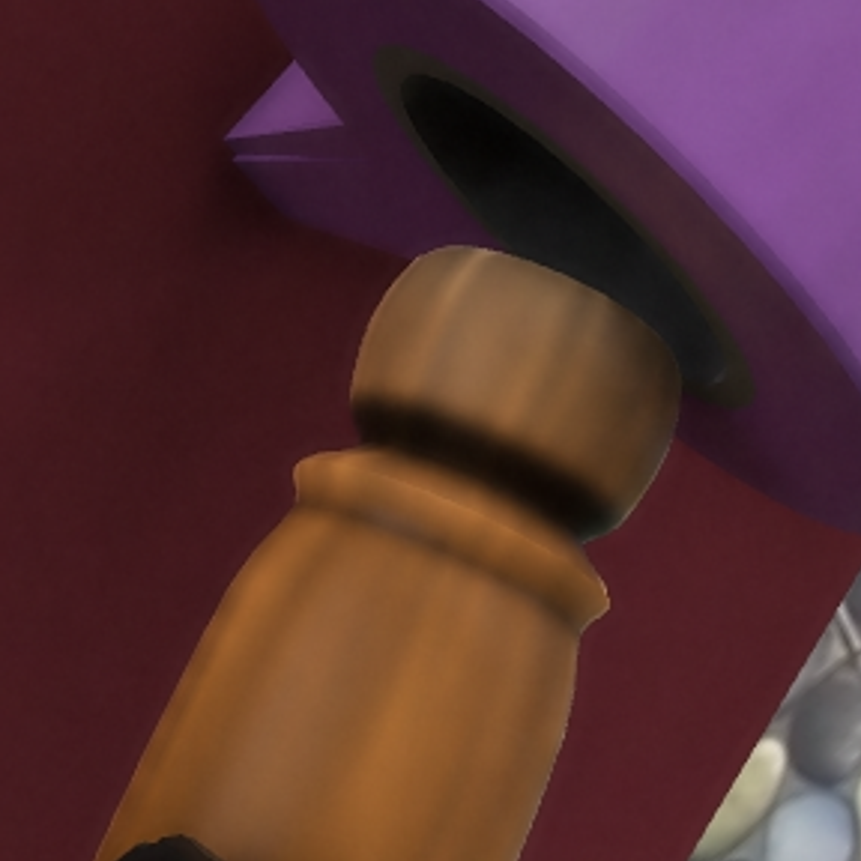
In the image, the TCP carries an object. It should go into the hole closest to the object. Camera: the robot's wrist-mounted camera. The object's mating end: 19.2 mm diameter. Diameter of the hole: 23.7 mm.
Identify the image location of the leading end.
(554, 308)
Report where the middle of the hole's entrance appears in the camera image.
(562, 234)
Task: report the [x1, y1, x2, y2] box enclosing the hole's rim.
[399, 73, 727, 385]
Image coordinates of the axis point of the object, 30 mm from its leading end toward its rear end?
(339, 788)
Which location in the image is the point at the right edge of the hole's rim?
(720, 383)
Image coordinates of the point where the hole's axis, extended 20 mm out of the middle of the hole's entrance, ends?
(318, 505)
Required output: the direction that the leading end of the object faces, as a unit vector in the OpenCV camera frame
[0.40, -0.91, 0.11]
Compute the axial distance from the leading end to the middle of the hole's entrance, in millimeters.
2.3 mm
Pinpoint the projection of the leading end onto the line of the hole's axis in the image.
(534, 265)
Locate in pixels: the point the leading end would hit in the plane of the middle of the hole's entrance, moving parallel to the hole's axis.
(581, 278)
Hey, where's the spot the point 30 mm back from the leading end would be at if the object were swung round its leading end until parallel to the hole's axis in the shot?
(201, 700)
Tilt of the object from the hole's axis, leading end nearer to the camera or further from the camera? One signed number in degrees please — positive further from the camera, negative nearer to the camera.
7
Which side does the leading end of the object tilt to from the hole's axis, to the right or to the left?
left
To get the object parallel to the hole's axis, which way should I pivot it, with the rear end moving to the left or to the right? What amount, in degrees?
left, 17°
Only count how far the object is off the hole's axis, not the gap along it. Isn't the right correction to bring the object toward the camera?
Yes
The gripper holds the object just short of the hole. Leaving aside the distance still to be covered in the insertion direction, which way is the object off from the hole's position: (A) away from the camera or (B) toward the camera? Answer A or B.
A
